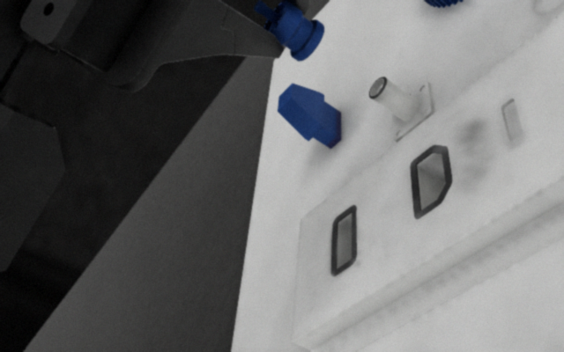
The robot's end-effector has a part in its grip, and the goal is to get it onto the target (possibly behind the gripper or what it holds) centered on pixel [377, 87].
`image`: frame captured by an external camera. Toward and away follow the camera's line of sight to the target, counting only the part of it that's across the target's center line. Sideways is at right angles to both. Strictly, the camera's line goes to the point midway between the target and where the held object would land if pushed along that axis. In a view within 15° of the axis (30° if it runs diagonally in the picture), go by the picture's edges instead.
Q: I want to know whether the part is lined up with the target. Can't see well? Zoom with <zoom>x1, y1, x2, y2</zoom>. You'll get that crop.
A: <zoom>200, 0, 420, 220</zoom>
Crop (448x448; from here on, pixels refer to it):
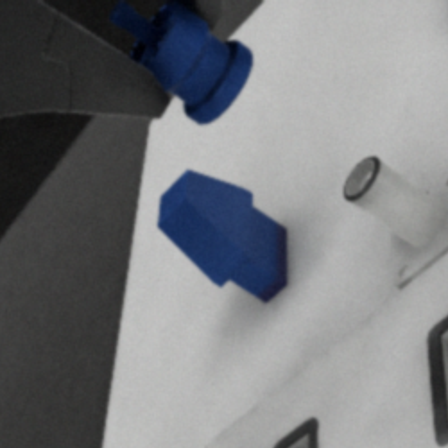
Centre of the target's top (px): [359, 177]
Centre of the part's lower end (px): [226, 88]
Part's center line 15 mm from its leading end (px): [152, 35]
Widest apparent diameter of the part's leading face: 91 px
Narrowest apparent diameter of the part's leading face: 30 px
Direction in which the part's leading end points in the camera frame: [0.79, 0.47, 0.40]
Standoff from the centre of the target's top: 25.0 mm
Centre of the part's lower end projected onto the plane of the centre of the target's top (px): [341, 169]
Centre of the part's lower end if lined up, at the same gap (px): [241, 94]
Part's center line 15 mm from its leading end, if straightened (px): [151, 36]
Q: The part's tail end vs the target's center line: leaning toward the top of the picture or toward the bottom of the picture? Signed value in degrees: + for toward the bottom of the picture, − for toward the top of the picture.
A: -0.5
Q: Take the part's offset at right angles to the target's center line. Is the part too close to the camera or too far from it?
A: Too far
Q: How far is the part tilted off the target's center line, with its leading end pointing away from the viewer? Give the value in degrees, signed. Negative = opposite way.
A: 0.8
